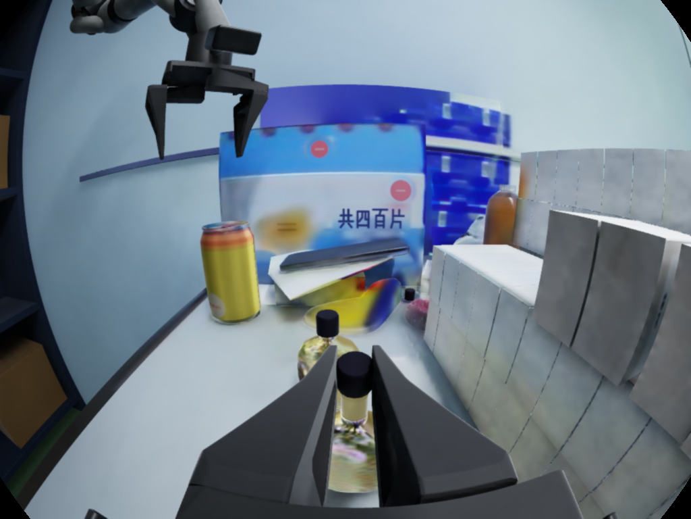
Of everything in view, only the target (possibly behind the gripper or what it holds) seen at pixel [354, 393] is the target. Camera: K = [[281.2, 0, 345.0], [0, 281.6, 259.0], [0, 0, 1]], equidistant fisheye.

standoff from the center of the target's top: 3.2 mm
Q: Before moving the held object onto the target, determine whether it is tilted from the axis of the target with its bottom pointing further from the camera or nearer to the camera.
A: further
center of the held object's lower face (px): (354, 384)
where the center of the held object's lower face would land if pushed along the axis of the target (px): (354, 390)
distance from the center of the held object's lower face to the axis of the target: 1.9 mm
